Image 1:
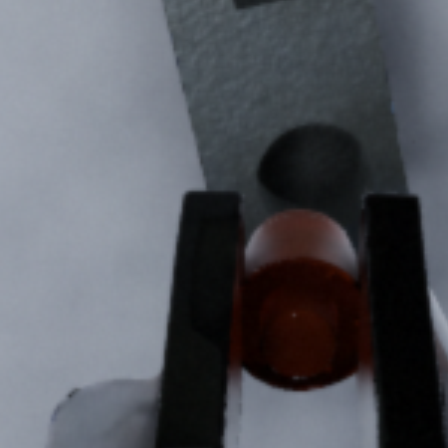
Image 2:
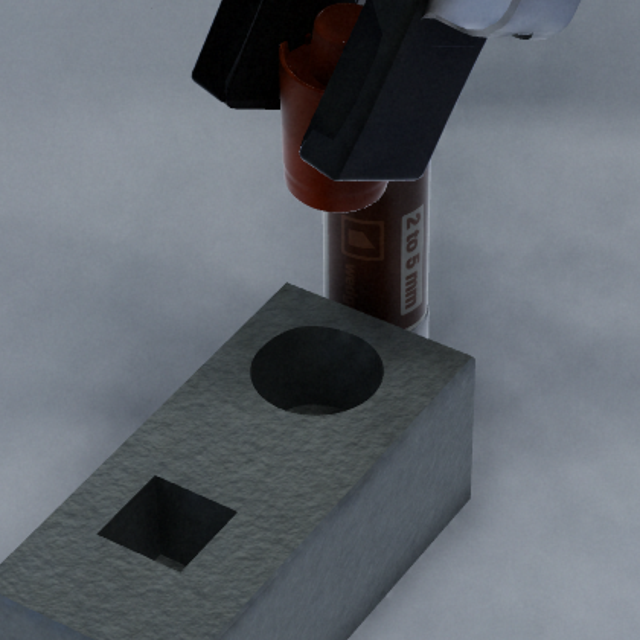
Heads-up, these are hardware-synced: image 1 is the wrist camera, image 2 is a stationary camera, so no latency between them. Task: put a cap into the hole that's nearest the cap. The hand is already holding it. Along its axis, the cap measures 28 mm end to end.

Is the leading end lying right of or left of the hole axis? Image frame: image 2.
right
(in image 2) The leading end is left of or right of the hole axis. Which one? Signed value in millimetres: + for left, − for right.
-3.2
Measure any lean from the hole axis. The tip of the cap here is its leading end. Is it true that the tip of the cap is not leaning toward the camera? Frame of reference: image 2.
Yes
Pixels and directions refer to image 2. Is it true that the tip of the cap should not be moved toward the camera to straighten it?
No
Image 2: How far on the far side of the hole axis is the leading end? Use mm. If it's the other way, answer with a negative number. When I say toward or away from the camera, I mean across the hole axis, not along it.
-6.8
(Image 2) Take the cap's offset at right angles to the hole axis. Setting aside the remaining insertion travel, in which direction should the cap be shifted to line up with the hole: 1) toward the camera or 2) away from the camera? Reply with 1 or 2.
2
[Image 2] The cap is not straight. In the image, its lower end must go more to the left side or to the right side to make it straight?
right
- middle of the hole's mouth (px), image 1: (316,180)
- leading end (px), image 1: (299,258)
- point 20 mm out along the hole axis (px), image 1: (330,219)
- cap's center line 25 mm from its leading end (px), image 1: (299,334)
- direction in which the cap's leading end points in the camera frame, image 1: [0.02, -0.16, 0.99]
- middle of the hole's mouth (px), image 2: (316,369)
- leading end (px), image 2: (335,178)
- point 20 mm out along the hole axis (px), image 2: (315,268)
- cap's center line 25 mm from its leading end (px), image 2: (346,40)
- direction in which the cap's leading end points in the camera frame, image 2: [-0.04, 0.67, 0.74]
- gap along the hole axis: 42.0 mm
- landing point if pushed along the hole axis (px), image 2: (337,398)
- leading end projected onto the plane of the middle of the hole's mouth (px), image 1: (276,167)
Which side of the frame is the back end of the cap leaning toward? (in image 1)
Left
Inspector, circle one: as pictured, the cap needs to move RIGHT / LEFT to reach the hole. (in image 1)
Right
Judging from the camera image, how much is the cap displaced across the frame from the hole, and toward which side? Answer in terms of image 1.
6.1 mm toward the left
